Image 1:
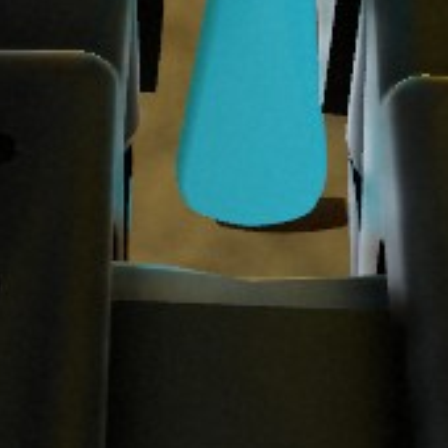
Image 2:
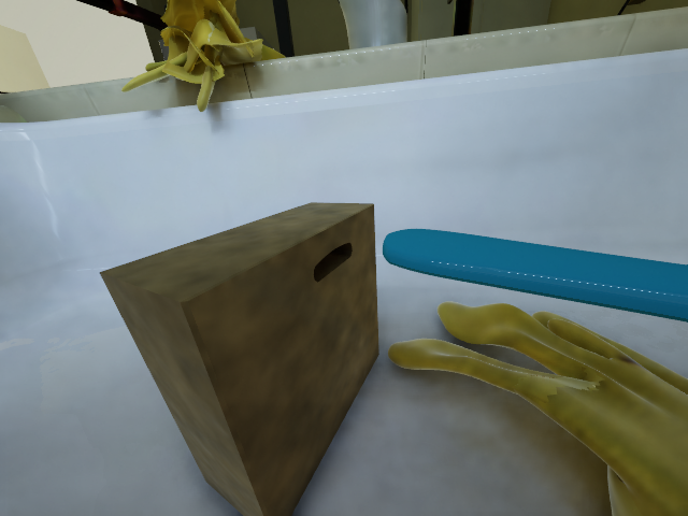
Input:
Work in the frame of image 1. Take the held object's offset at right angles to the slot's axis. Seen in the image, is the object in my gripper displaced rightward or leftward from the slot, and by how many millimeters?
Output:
Leftward, 5.5 mm
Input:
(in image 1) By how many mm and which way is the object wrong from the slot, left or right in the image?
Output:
5.5 mm left
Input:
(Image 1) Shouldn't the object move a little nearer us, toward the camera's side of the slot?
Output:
No
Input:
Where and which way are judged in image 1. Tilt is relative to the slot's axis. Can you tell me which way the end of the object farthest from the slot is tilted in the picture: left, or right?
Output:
Right
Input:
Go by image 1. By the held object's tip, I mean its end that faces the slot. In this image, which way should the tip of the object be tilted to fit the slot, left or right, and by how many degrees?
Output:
Right, 8 degrees
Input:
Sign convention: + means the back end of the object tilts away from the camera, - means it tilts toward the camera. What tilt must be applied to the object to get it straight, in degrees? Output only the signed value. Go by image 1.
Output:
+2
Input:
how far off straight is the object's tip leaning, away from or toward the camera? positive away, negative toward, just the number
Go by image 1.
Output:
+2°
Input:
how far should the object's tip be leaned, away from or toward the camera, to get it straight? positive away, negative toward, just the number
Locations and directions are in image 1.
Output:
-2°
